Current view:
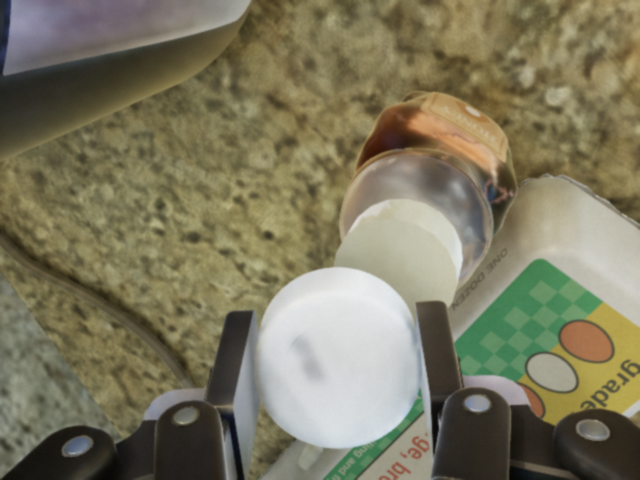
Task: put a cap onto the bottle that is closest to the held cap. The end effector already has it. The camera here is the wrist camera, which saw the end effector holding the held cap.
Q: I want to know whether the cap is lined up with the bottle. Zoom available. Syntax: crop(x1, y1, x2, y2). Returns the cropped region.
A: crop(220, 190, 510, 480)
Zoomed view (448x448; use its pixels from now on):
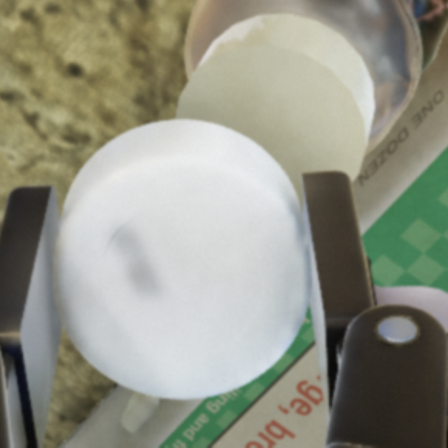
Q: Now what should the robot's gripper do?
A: Swing the cap's tail end 9 deg left and 17 deg away from the camera, pivoting on its leading end. Shift the cap 6.4 mm right and 11.2 mm toward the camera. Then push it straight on.
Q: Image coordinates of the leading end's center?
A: (181, 237)
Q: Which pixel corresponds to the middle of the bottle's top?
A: (268, 134)
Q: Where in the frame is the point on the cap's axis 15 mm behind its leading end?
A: (181, 272)
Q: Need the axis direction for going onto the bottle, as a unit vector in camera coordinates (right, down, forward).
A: [0.28, -0.39, 0.87]
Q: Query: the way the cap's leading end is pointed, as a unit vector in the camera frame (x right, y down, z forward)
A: [0.04, -0.20, 0.98]
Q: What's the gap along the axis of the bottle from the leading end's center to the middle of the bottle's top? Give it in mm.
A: 24.6 mm
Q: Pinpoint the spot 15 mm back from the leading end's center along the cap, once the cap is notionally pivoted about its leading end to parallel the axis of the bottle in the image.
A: (156, 289)
